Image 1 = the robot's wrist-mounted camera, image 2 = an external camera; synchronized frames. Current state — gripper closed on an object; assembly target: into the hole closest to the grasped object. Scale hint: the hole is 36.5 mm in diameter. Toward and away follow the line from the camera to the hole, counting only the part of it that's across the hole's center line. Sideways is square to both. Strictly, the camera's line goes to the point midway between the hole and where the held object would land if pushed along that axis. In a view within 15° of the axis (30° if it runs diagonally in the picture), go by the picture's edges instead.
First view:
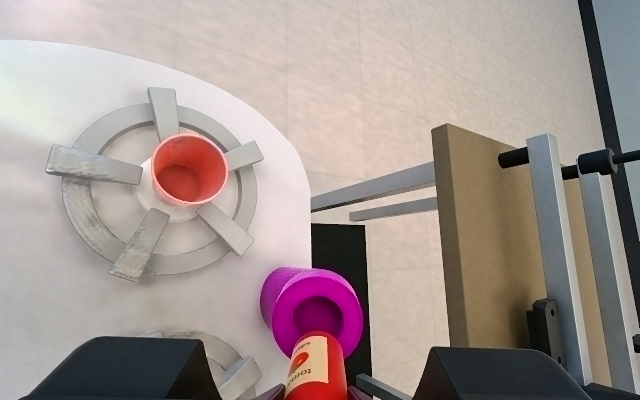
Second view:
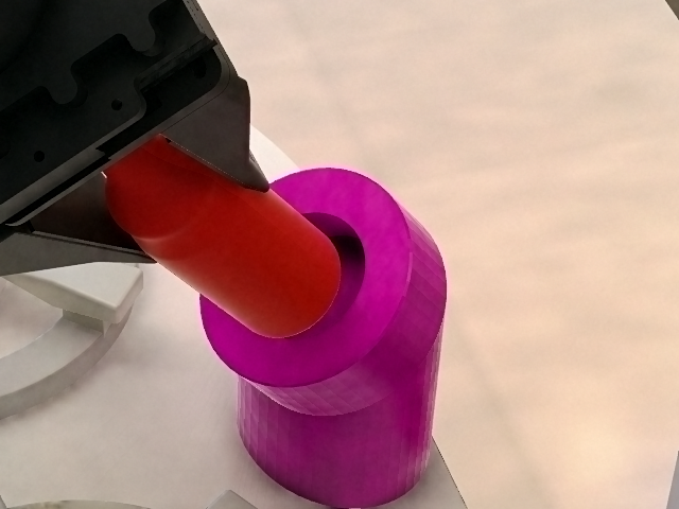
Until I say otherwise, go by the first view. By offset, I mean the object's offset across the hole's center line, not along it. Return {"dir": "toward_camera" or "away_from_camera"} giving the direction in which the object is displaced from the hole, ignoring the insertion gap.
{"dir": "away_from_camera"}
